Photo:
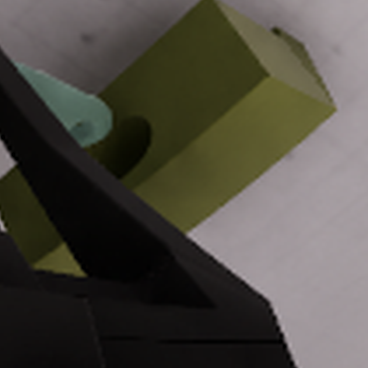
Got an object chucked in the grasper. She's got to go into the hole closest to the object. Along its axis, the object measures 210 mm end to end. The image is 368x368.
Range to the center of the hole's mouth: 17.3 cm
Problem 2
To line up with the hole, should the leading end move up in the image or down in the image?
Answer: Down
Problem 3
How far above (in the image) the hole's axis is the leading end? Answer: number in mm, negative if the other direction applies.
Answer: +5.0
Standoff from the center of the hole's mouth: 0.1 mm
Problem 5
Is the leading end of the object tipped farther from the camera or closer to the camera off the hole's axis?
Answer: Closer
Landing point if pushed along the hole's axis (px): [106, 130]
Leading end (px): [105, 130]
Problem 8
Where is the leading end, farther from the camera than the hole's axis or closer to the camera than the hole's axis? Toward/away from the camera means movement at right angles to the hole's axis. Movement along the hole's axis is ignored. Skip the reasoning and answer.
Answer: Farther
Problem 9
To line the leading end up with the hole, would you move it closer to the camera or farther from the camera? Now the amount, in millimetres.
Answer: Closer, 3.4 mm
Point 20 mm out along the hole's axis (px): [55, 140]
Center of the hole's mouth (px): [111, 155]
